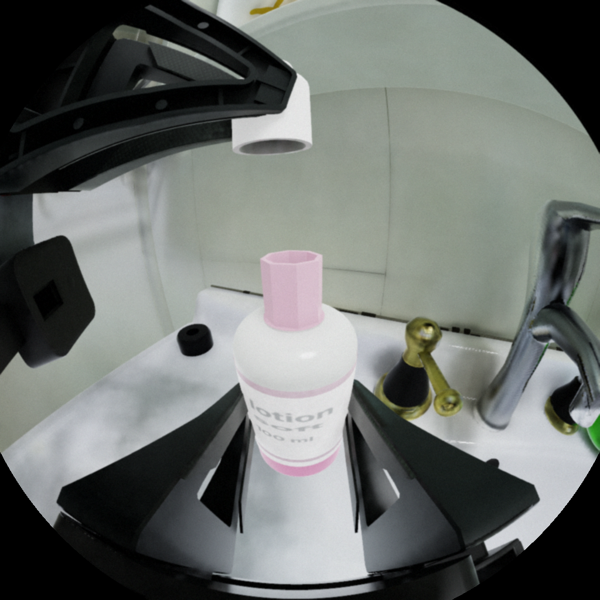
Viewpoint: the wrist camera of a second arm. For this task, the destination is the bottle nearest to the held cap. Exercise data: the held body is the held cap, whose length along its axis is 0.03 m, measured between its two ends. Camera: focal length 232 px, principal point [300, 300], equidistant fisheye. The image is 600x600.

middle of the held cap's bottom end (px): [272, 147]
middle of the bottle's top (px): [291, 256]
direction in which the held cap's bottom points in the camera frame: [0.04, 0.90, 0.43]

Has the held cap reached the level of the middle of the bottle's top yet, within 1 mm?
no
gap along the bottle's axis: 33 mm
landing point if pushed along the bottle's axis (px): [277, 253]

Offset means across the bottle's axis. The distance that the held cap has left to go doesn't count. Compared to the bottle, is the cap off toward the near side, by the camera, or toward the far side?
Toward the far side, 5 mm.

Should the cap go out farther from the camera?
No
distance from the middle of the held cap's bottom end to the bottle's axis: 7 mm
